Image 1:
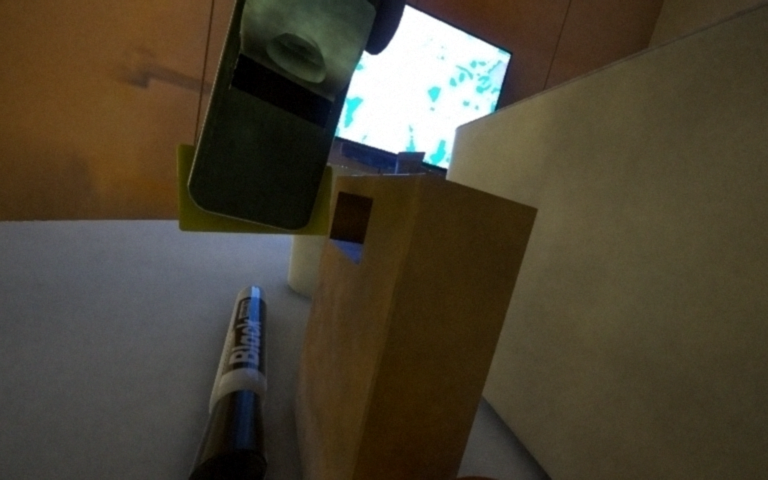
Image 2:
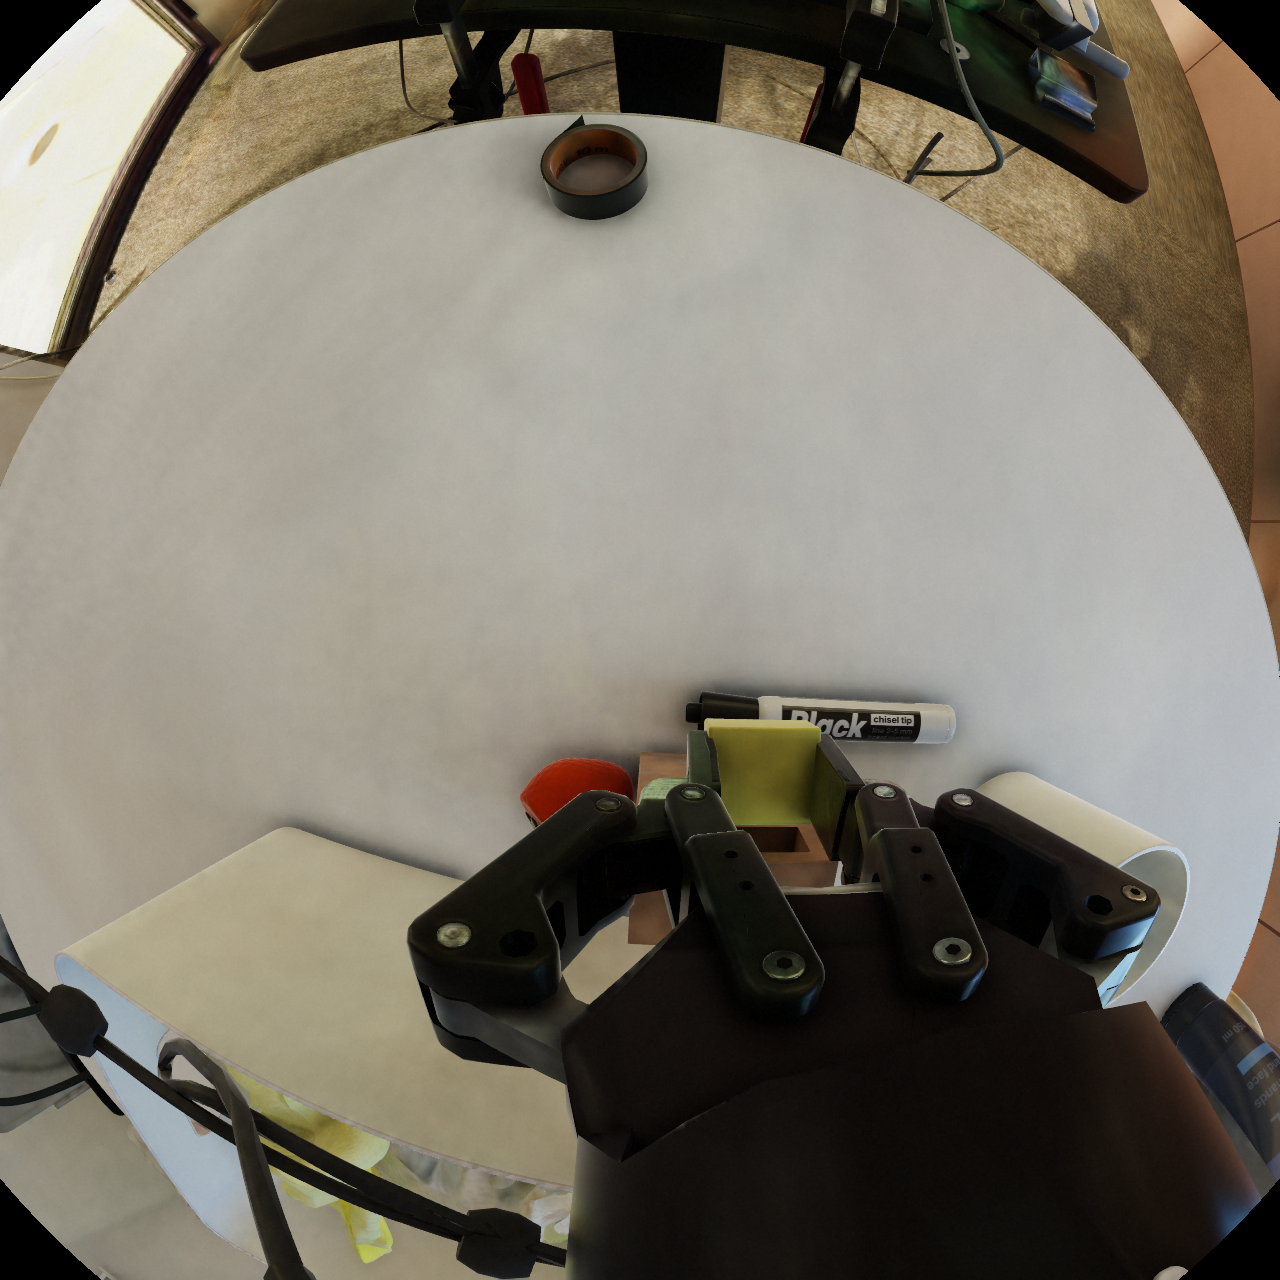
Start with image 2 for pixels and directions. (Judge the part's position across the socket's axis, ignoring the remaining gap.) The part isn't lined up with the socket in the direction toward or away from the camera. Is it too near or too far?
Too near
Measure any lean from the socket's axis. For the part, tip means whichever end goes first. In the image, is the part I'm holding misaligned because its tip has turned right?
Yes
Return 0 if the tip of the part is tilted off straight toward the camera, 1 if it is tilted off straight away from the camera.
0
